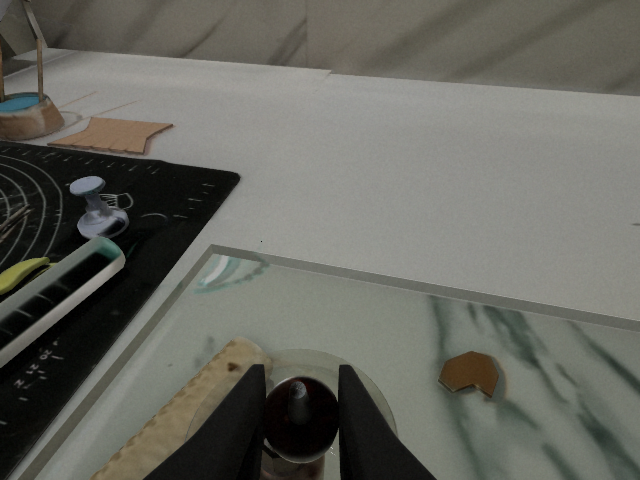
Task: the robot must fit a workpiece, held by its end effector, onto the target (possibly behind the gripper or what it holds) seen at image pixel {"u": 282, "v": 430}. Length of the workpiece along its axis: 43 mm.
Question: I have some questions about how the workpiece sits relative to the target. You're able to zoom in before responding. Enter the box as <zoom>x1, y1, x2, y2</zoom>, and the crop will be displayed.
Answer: <zoom>150, 190, 440, 480</zoom>
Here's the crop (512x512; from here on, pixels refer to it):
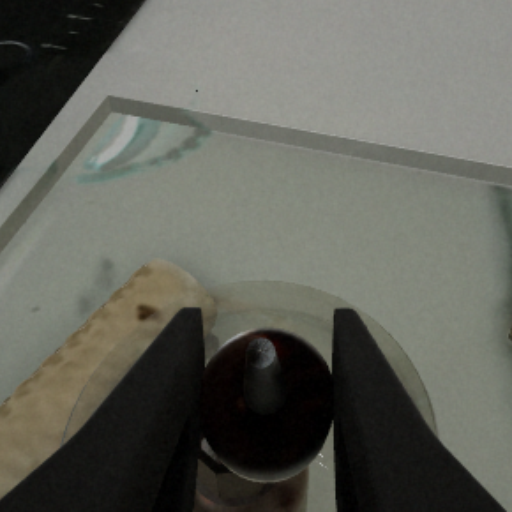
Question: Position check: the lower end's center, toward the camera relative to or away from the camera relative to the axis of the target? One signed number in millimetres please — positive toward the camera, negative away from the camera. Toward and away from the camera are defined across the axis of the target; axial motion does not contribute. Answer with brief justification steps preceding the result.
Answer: Lower end at [268, 412], target at [233, 424]
Gap along the axis ≈ 2.6 mm
Pushed straight on, it lands at [268, 419]
Its miss has a component of 0.1 px away from the camera
Scale that way ≈ 6.05 px/mm
Offset = 0.1 / 6.05 = 0.0 mm
=> 0.0
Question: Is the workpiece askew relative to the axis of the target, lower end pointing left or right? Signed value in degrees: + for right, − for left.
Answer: 2
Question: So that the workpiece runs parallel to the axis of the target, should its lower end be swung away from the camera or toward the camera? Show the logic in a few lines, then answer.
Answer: Lower end at [268, 412]
30 mm back along its center line: [263, 374]
If it were straight, that would be at [263, 309]
The difference has a component of 59.9 px toward the camera
At about 6.94 px/mm, that's 59.9 / 6.94 = 8.6 mm
Its back end leans asin(8.6 / 30) = 17° that way, so its lower end points away from the camera
=> toward
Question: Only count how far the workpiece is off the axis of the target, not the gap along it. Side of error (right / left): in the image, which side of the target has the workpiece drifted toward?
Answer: Right
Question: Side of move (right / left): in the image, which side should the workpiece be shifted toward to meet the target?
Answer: Left
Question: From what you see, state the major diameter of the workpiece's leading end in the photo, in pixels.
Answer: 136
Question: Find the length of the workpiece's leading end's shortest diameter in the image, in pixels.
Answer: 124
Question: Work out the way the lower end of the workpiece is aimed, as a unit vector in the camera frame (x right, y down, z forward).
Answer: [-0.02, 0.55, 0.83]
